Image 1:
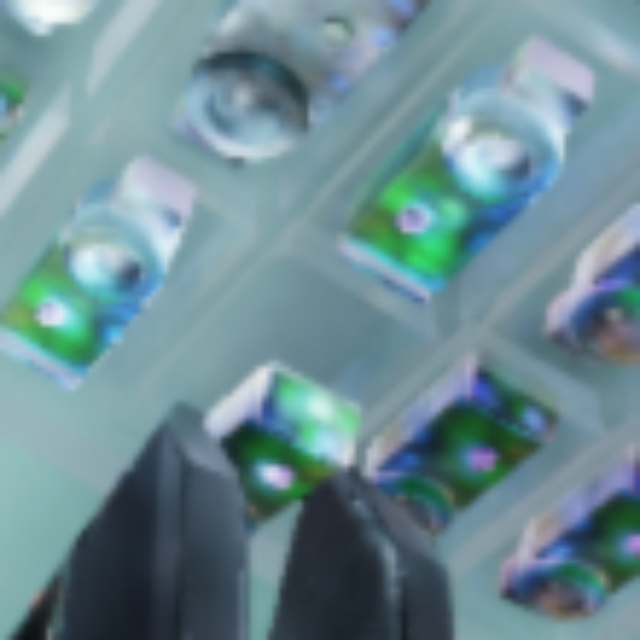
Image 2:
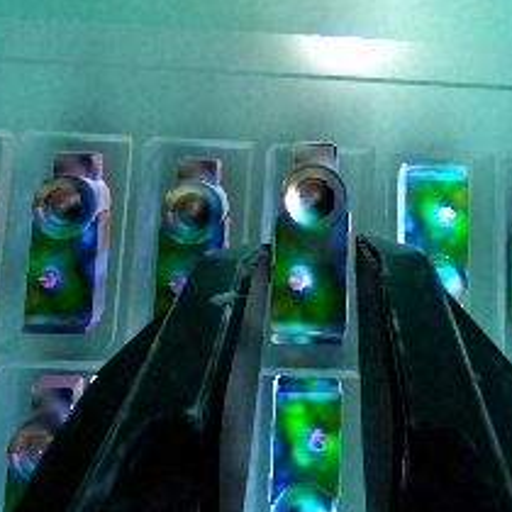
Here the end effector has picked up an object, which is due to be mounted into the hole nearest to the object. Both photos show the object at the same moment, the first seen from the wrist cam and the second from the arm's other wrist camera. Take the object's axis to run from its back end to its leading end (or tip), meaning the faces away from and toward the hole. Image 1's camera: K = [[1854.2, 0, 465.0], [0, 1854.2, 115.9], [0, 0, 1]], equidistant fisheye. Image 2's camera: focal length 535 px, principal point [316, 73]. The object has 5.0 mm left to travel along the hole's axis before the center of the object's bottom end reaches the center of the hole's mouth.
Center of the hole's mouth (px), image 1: [267, 388]
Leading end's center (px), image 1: [249, 440]
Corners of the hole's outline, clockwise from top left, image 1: [277, 248], [441, 344], [258, 507], [110, 426]
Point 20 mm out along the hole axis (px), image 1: [229, 521]
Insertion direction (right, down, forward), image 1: [0.13, -0.63, 0.77]
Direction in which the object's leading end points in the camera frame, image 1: [0.15, -0.71, 0.68]
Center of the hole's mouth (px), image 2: [316, 251]
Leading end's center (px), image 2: [312, 234]
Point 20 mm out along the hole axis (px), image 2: [322, 279]
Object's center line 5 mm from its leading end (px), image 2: [312, 236]
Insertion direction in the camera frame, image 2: [-0.05, 0.12, 0.99]
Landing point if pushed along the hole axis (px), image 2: [311, 230]
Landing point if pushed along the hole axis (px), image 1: [258, 409]
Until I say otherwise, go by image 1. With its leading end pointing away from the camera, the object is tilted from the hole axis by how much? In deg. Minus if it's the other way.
-7
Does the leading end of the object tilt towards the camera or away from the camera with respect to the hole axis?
Towards
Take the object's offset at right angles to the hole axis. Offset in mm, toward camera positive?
-4 mm
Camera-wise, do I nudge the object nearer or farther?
nearer
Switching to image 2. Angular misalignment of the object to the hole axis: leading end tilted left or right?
Right
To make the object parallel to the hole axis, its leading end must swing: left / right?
Left
